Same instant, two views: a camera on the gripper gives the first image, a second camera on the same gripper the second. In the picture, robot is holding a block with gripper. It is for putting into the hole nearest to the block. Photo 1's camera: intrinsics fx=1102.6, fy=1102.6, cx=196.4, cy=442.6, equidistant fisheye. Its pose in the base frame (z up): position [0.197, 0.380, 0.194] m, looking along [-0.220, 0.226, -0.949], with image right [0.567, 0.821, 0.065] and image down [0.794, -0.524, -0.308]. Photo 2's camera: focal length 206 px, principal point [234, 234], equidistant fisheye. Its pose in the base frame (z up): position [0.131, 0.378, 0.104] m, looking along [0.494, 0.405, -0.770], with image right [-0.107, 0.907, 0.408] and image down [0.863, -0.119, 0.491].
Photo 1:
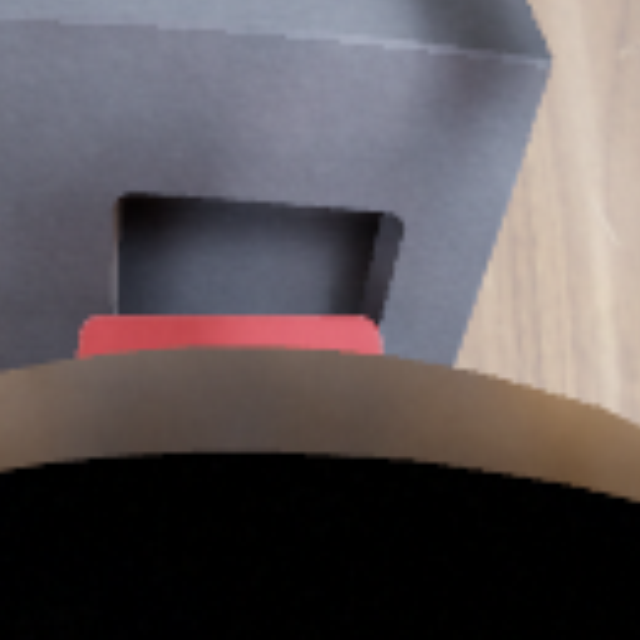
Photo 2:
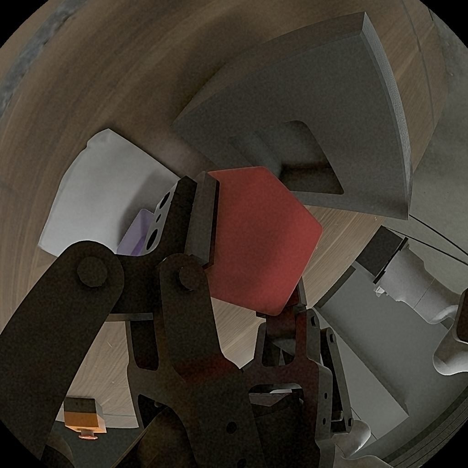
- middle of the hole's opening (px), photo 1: [247, 308]
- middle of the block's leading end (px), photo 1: [228, 396]
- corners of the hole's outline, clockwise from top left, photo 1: [112, 191], [408, 214], [358, 406], [109, 389]
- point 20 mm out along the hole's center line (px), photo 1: [247, 399]
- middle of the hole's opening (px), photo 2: [285, 164]
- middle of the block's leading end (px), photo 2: [265, 195]
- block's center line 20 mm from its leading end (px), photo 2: [242, 237]
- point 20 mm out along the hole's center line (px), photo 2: [268, 199]
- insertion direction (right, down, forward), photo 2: [0.45, -0.88, 0.14]
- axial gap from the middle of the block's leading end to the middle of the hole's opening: 19.8 mm
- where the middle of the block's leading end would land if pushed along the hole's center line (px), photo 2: [282, 160]
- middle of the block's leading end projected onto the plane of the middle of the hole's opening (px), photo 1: [230, 306]
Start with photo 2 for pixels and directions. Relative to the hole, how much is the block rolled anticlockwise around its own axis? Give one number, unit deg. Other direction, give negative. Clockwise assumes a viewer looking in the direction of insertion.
+4
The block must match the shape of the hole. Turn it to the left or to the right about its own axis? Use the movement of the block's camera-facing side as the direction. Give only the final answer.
right
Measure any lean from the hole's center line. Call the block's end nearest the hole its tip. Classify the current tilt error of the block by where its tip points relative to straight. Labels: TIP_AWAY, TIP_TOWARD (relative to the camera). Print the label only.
TIP_TOWARD
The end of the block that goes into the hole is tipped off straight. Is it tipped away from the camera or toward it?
toward
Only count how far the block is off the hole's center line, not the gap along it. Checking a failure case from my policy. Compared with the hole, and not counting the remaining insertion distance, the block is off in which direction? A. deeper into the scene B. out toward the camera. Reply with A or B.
B
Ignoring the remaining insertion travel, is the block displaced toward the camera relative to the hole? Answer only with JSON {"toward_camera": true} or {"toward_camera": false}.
{"toward_camera": true}
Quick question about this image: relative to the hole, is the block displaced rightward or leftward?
It's displaced leftward.
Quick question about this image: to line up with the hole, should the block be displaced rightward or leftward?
It should be displaced rightward.
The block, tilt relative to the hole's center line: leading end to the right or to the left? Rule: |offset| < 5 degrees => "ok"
ok
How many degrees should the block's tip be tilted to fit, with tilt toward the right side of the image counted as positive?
-2°
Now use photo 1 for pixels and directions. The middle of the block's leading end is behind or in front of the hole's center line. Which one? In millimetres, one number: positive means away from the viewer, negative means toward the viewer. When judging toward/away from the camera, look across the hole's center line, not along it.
-0.3
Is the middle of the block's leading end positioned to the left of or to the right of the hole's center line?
left
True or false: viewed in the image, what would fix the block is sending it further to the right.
True
